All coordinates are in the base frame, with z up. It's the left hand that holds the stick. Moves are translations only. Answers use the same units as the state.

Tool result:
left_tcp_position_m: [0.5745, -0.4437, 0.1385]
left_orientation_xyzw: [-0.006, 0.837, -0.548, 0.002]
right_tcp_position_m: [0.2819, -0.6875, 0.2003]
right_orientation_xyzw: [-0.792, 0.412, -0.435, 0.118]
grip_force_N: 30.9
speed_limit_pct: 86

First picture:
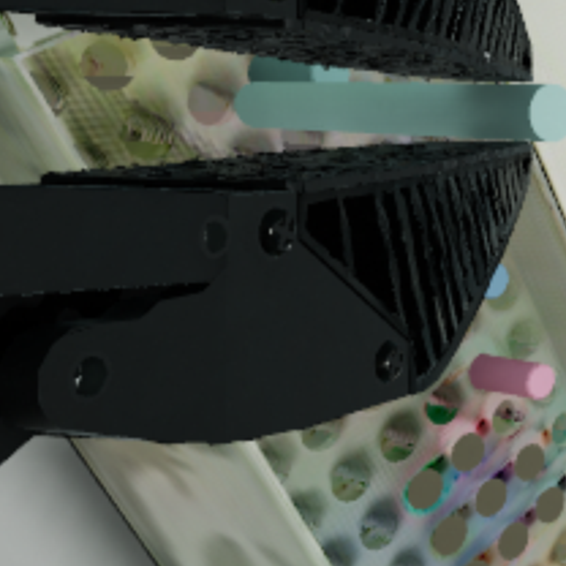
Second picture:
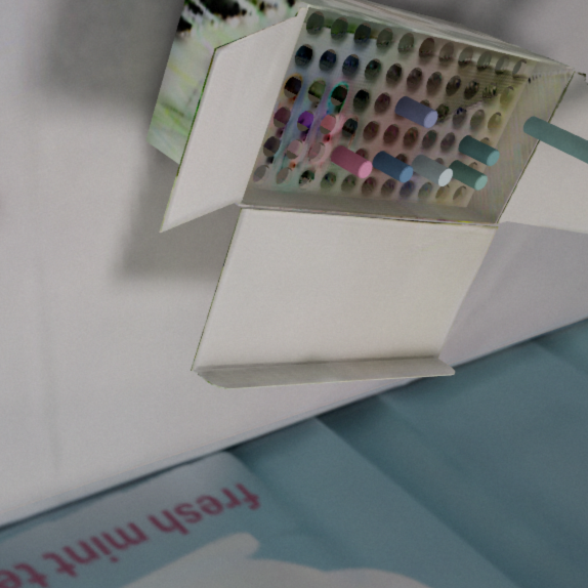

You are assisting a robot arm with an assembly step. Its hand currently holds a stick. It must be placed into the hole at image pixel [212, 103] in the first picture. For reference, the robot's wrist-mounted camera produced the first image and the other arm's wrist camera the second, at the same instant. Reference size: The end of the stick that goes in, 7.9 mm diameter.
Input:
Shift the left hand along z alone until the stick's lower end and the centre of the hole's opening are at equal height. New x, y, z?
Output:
[0.5745, -0.4437, 0.1128]

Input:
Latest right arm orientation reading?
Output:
[-0.792, 0.412, -0.435, 0.118]

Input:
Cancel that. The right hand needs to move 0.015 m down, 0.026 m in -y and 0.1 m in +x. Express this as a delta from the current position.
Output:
[0.1000, -0.0260, -0.0150]
